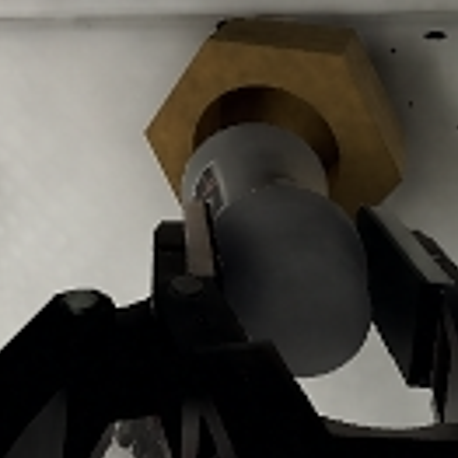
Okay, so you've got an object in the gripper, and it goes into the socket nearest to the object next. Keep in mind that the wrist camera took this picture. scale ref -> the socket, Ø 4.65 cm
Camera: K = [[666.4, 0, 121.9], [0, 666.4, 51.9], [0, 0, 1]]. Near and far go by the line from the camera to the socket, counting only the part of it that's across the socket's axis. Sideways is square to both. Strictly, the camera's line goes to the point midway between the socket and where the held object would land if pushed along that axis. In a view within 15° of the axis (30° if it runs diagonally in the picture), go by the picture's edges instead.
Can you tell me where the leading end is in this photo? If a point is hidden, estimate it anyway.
(252, 191)
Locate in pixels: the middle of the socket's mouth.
(263, 155)
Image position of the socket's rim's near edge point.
(295, 94)
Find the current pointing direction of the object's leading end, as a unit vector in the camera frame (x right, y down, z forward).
[0.04, -0.17, 0.98]
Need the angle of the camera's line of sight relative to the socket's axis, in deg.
27°
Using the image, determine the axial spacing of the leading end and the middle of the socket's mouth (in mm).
9.6 mm
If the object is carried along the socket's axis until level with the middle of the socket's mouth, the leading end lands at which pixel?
(259, 178)
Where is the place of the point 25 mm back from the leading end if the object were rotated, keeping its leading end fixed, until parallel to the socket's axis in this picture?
(231, 231)
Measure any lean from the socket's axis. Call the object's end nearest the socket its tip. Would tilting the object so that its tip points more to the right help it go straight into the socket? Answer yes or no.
yes
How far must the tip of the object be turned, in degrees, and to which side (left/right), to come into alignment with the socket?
17 degrees, right
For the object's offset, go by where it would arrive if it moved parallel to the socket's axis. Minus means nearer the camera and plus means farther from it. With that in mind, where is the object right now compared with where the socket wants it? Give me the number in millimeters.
+7.8 mm
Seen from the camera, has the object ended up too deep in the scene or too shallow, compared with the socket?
Too deep
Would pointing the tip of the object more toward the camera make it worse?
No
